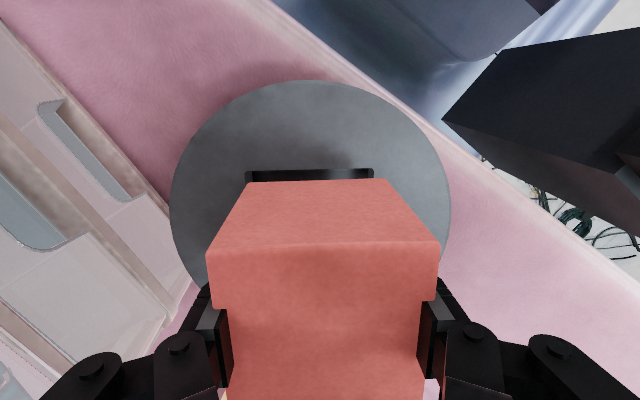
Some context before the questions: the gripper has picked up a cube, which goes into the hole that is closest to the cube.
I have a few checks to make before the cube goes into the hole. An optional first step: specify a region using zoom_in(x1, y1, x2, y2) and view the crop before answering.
zoom_in(170, 110, 450, 390)
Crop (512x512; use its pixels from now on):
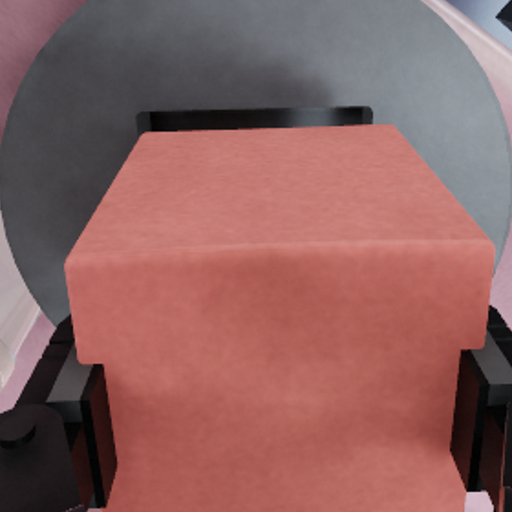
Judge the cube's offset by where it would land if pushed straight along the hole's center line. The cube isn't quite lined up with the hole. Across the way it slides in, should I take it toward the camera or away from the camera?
away
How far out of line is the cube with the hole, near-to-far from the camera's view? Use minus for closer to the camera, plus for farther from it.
-5 mm
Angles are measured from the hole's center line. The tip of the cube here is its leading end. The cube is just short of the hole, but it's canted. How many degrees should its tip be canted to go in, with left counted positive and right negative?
-2°
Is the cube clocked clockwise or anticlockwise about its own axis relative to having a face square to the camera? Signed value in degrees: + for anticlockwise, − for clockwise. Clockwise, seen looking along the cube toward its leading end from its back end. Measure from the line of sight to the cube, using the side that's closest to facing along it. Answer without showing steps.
-2
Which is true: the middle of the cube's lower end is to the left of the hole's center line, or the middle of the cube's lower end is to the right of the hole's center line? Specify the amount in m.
Right, 0.005 m
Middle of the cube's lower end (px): [271, 243]
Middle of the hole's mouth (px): [257, 218]
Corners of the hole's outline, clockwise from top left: [134, 111], [373, 106], [365, 311], [156, 316]
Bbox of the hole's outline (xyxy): [134, 106, 373, 316]
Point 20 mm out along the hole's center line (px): [256, 247]
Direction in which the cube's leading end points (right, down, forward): [-0.04, -0.34, 0.94]
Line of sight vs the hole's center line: 26°
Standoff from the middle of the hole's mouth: 0.026 m
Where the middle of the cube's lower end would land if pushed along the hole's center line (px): [271, 205]
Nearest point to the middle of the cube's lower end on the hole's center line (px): [255, 258]
